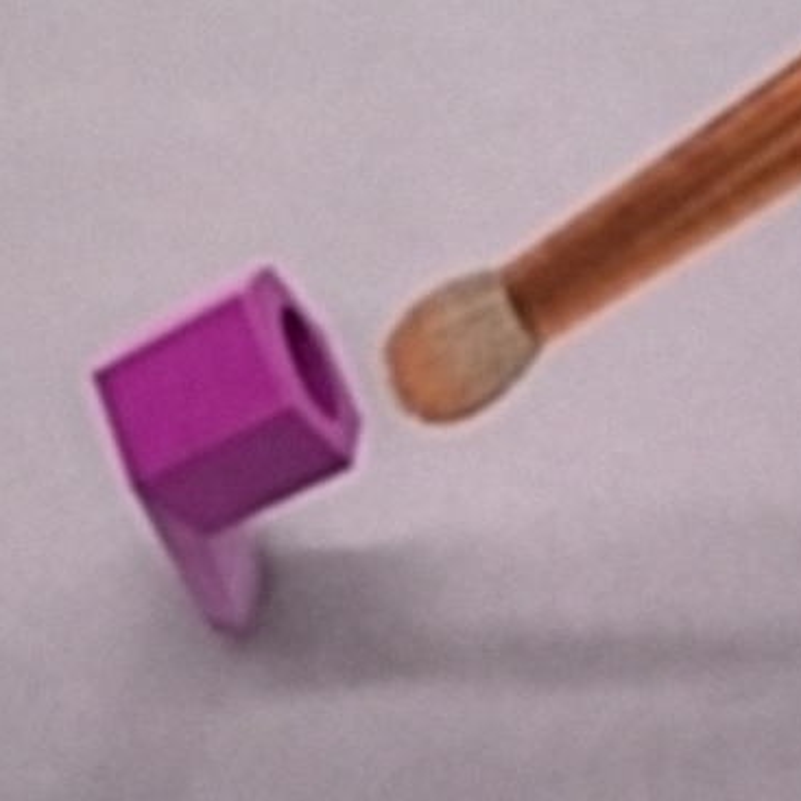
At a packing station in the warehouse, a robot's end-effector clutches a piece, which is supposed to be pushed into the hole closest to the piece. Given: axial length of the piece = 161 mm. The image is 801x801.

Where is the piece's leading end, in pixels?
[396, 387]
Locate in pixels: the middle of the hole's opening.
[310, 362]
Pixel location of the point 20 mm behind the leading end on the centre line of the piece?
[570, 272]
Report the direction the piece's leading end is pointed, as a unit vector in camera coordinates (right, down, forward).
[-0.69, 0.47, 0.55]
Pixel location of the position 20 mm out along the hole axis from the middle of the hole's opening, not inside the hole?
[484, 271]
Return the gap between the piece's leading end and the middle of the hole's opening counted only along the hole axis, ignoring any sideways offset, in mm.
8
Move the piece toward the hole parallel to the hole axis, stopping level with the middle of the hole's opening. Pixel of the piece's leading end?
[324, 423]
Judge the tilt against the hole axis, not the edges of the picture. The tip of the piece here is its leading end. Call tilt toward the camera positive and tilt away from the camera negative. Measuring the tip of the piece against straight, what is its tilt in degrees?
-21°
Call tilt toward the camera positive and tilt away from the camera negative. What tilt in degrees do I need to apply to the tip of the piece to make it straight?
+21°
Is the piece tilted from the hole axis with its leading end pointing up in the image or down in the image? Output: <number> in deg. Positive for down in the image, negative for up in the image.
7
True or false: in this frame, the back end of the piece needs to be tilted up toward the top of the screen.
False
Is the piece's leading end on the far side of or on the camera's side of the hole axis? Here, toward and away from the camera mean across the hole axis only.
Camera's side
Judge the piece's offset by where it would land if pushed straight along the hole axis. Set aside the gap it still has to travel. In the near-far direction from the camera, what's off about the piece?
It's too near the camera.
